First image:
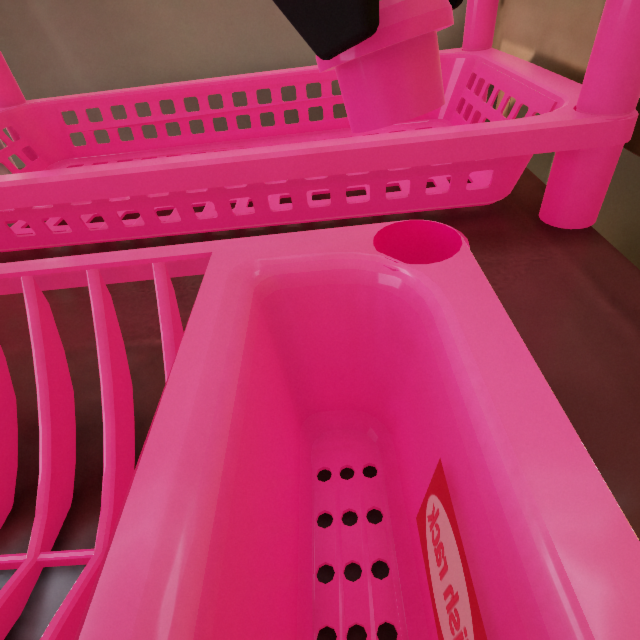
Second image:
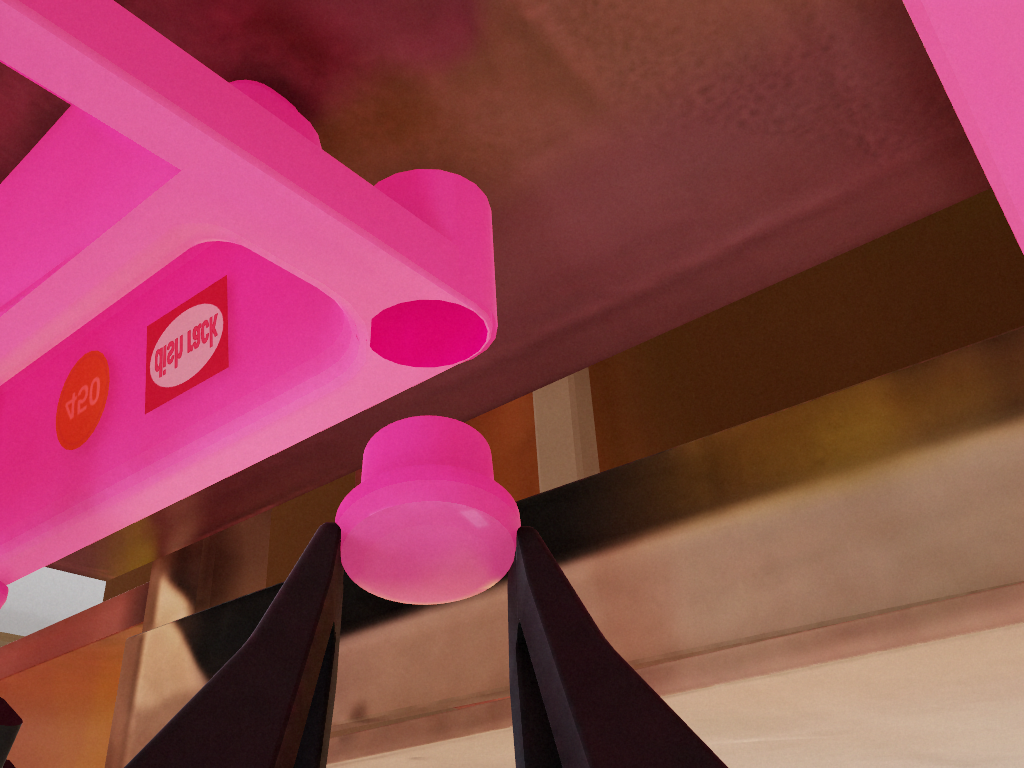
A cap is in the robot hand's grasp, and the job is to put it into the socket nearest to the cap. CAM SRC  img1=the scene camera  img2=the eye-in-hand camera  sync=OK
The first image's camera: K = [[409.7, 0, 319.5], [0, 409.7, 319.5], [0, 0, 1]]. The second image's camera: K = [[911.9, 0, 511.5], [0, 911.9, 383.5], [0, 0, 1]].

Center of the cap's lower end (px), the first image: (396, 117)
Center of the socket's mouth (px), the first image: (416, 240)
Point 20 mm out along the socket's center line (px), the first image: (420, 168)
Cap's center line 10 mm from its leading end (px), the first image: (387, 70)
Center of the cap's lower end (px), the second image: (427, 460)
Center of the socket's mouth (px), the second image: (426, 334)
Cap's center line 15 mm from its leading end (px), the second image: (428, 530)
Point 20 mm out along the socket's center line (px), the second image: (426, 424)
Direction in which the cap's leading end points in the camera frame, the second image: [-0.07, -0.69, 0.72]
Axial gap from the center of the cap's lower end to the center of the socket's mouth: 30.8 mm
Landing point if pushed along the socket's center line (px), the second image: (427, 313)
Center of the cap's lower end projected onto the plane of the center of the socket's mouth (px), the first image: (394, 234)
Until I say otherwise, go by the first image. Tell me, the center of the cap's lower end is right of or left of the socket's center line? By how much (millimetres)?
Left, 6.0 mm
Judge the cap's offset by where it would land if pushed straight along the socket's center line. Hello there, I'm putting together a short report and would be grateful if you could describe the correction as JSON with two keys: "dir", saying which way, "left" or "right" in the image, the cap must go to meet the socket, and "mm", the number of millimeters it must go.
{"dir": "right", "mm": 6.0}
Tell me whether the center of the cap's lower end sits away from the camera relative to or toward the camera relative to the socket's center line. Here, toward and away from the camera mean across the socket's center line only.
Away
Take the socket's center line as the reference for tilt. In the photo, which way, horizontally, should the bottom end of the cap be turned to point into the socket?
Left
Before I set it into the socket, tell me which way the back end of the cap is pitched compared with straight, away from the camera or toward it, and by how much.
Away from the camera by 9°
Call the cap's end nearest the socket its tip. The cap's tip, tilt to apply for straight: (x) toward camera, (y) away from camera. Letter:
y
